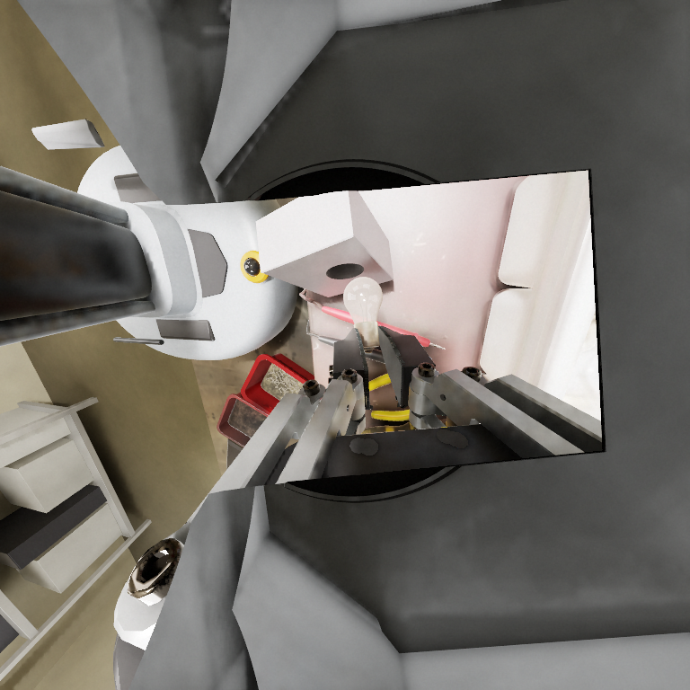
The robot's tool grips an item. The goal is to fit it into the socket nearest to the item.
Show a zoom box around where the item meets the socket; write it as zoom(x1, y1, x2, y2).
zoom(280, 220, 430, 370)
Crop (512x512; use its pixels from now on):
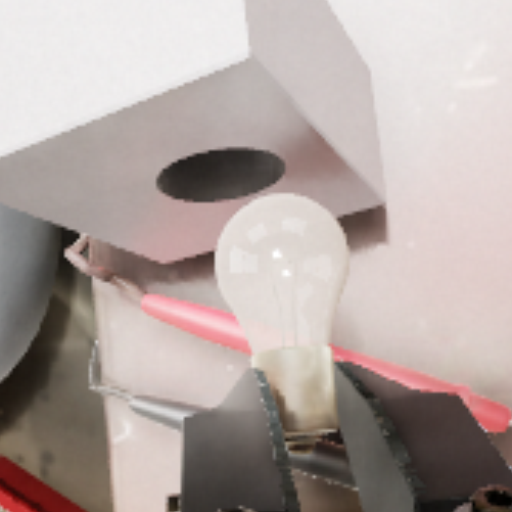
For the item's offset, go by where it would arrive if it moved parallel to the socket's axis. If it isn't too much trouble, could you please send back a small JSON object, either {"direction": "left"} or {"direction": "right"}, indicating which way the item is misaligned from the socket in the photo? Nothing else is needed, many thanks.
{"direction": "right"}
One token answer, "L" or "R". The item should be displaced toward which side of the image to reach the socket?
L
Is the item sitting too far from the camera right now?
No
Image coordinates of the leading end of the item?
(274, 198)
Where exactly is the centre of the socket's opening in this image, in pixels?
(220, 177)
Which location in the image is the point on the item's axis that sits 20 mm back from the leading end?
(285, 302)
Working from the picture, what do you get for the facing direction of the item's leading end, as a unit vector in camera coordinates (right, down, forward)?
[-0.10, -0.99, 0.04]
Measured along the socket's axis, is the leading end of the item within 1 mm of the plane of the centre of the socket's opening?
no
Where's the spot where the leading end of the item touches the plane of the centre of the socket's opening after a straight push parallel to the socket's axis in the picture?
(270, 159)
